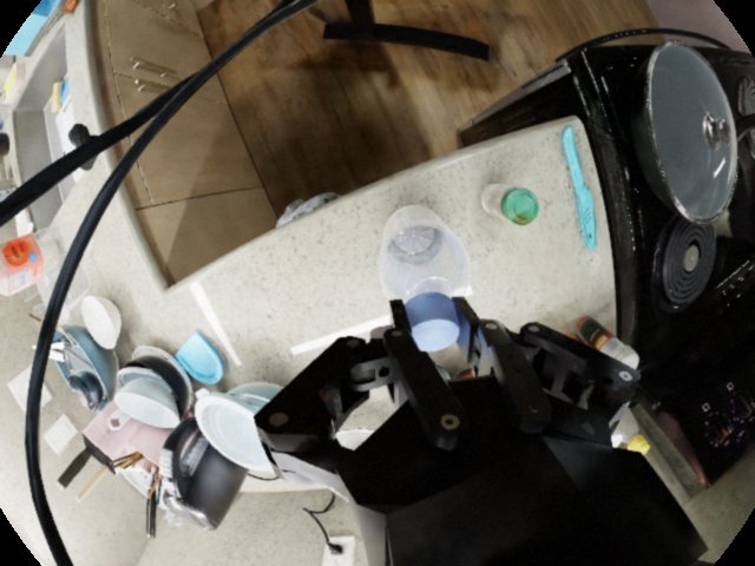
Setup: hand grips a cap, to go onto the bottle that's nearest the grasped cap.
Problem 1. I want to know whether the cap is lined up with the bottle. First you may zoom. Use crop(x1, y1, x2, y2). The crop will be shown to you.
crop(360, 240, 480, 360)
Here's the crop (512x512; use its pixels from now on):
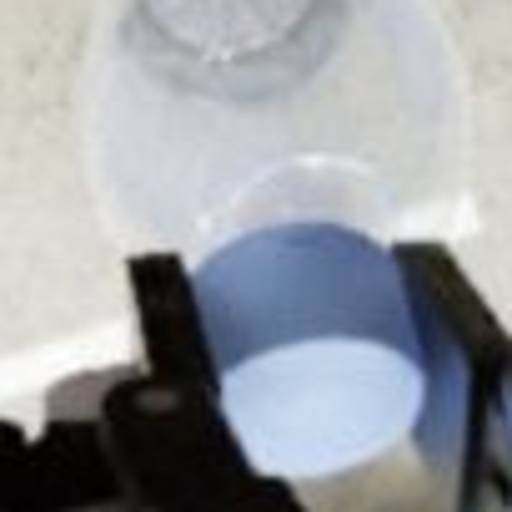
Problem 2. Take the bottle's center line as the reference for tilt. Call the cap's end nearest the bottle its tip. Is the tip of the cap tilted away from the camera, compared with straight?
No
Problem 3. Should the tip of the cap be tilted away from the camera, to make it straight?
Yes
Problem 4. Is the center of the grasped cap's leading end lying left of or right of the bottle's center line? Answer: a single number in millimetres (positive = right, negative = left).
-4.6
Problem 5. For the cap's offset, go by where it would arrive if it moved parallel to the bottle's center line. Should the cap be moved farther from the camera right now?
Yes
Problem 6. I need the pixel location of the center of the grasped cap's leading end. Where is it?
(289, 301)
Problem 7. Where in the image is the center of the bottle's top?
(321, 290)
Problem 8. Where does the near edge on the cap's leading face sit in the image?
(268, 225)
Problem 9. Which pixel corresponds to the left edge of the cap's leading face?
(179, 326)
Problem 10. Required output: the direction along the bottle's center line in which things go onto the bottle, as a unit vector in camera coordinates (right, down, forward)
[0.06, -0.34, 0.94]
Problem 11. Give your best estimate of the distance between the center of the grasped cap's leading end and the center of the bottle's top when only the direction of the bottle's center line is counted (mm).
14.9 mm
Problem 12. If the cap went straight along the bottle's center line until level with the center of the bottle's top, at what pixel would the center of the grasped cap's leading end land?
(280, 256)
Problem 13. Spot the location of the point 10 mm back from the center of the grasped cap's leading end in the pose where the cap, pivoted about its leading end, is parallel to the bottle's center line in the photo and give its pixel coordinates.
(297, 335)
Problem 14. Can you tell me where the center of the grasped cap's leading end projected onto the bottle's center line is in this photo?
(334, 336)
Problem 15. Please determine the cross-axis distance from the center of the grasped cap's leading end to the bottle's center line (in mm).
8.2 mm
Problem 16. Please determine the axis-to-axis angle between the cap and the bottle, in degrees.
24°
